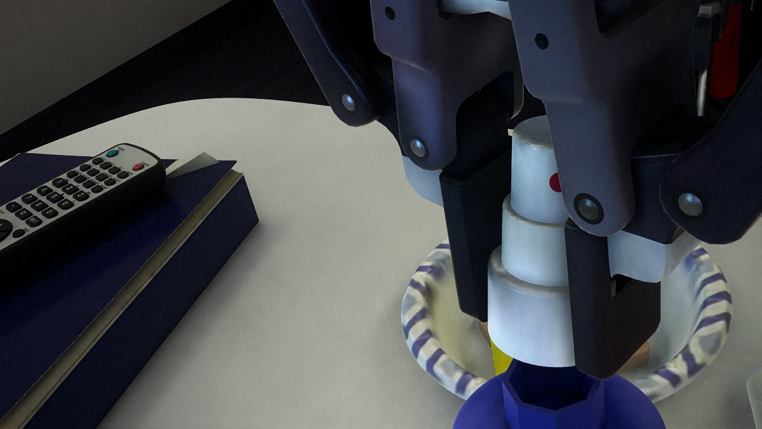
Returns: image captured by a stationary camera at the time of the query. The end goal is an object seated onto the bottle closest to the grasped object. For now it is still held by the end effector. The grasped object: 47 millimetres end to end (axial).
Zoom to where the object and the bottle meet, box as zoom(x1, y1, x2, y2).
zoom(310, 19, 720, 429)
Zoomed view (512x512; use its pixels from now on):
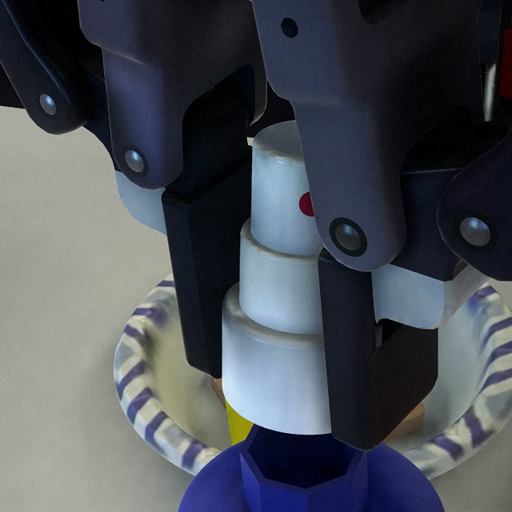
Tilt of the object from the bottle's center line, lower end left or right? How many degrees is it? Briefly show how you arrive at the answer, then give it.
Lower end at (301,387)
30 mm back along its center line: (306,234)
If it were straight, that would be at (289,247)
The difference has a component of 17.5 px right
At about 6.39 px/mm, that's 17.5 / 6.39 = 2.7 mm
Its rear end leans asin(2.7 / 30) = 5° that way, so its lower end points left
Answer: Left, 5 degrees
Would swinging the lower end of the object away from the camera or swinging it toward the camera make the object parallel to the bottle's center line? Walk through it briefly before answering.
Lower end at (301,387)
30 mm back along its center line: (306,234)
If it were straight, that would be at (289,247)
The difference has a component of 14.0 px away from the camera
At about 3.59 px/mm, that's 14.0 / 3.59 = 3.9 mm
Its rear end leans asin(3.9 / 30) = 7° that way, so its lower end points toward the camera
Answer: Away
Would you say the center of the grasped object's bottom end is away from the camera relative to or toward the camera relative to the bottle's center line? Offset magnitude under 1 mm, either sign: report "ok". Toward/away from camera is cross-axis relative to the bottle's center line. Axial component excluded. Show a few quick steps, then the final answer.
Lower end at (301,387), bottle at (302,447)
Gap along the axis ≈ 12.9 mm
Pushed straight on, it lands at (306,440)
Its miss has a component of 6.7 px away from the camera
Scale that way ≈ 4.05 px/mm
Offset = 6.7 / 4.05 = 1.7 mm
Answer: Away
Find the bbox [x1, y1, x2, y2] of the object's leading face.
[222, 344, 383, 436]
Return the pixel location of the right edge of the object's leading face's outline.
(383,389)
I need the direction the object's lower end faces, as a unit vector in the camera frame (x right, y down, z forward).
[0.07, 0.89, 0.46]
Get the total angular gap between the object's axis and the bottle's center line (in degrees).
9 degrees
